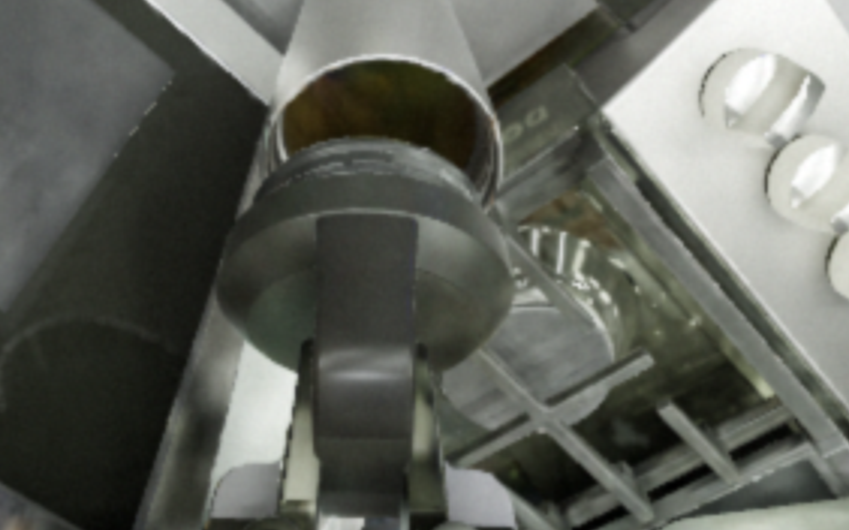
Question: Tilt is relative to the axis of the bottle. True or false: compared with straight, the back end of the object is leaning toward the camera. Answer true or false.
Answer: false

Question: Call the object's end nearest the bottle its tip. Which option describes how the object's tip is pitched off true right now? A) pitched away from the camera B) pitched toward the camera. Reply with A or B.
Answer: B

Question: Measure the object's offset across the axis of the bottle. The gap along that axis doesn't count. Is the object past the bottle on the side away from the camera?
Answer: Yes

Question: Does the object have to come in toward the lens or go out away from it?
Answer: in

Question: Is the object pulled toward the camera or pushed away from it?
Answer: pushed

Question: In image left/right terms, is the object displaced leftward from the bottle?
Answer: Yes

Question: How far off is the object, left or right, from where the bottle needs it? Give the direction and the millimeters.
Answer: 4.6 mm left

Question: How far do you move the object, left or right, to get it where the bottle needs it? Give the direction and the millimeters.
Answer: 4.6 mm right
